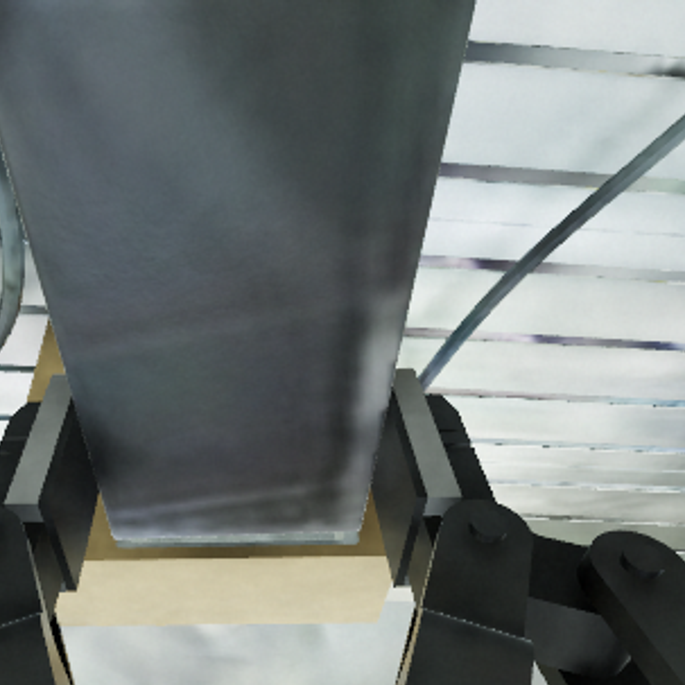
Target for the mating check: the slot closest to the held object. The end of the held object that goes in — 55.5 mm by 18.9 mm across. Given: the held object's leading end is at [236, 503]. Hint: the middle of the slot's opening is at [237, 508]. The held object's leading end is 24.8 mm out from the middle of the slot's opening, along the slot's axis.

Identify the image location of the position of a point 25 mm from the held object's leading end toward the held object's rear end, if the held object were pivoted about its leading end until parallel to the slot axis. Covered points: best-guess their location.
[230, 433]
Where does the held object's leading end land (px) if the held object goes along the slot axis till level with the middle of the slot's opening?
[240, 556]
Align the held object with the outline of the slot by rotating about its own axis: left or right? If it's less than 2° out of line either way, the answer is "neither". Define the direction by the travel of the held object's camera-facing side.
neither
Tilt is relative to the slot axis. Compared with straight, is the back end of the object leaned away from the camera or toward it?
Away from the camera
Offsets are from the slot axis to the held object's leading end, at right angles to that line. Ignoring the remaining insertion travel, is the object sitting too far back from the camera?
No.
